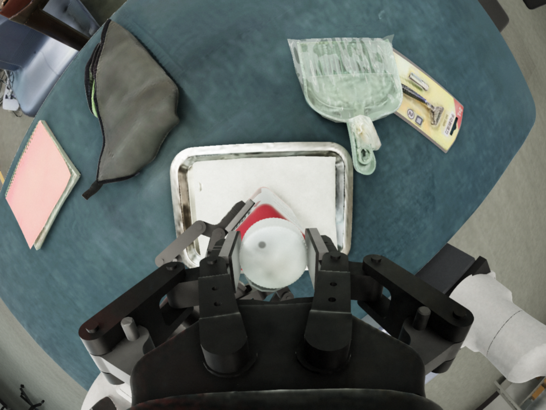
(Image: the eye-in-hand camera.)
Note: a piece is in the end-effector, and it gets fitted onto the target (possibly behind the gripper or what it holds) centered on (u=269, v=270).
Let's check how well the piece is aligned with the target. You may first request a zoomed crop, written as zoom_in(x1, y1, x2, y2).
zoom_in(210, 150, 370, 310)
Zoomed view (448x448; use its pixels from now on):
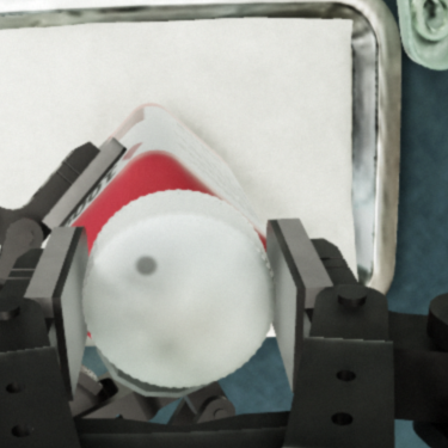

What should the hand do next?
Shift the piece 3.9 mm left and 18.3 mm to the far side. Then push it straight on.

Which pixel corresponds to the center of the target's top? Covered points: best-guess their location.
(166, 337)

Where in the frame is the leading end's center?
(177, 274)

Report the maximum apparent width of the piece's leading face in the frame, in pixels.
179

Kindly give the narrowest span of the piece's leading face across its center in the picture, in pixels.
164

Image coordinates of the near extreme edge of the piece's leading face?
(170, 188)

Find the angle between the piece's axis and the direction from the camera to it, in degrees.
22

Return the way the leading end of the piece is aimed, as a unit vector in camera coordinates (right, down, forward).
[-0.03, -0.21, 0.98]

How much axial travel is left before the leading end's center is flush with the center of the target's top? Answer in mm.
5.5 mm

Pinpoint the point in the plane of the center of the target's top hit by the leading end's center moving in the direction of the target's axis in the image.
(176, 266)
